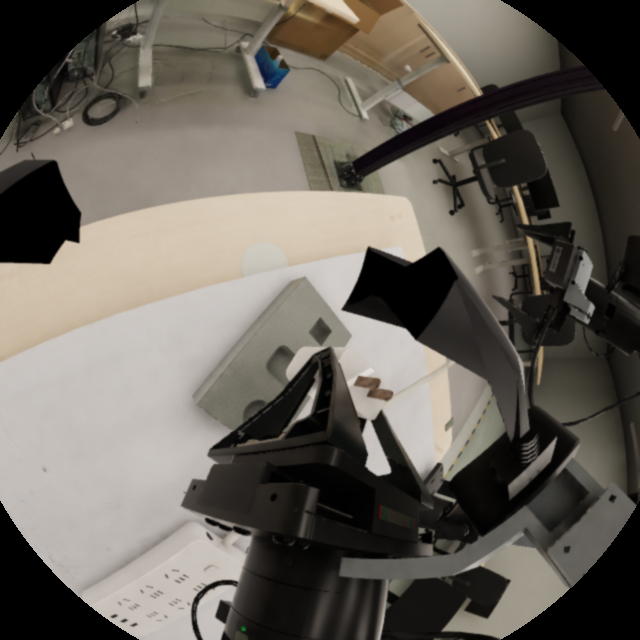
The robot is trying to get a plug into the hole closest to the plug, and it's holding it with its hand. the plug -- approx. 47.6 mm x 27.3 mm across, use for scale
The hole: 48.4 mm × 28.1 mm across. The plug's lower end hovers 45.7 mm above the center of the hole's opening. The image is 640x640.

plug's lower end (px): (314, 377)
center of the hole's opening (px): (291, 371)
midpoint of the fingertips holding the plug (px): (347, 379)
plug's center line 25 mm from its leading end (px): (336, 381)
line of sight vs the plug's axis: 35°
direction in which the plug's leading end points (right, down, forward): [-0.57, 0.07, 0.81]
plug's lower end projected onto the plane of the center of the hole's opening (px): (283, 369)
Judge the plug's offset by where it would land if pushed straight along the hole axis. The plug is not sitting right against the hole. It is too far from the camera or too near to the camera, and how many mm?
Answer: Too near to the camera, by 8 mm.
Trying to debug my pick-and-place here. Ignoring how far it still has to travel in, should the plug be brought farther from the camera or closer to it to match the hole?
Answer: Farther
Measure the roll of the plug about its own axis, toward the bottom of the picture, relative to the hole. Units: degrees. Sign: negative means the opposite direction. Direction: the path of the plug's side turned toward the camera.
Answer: 5
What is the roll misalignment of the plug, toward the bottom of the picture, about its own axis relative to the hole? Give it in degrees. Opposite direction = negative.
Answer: 5
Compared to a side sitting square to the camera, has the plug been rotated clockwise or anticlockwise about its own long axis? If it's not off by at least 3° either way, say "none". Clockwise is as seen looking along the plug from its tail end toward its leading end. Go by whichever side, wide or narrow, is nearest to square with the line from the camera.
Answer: clockwise
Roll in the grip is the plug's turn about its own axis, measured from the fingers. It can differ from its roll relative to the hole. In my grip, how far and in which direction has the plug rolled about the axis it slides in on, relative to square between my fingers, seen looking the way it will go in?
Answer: 5° counterclockwise
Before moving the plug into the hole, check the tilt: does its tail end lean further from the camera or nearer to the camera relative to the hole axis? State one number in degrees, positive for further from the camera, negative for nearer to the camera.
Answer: -3
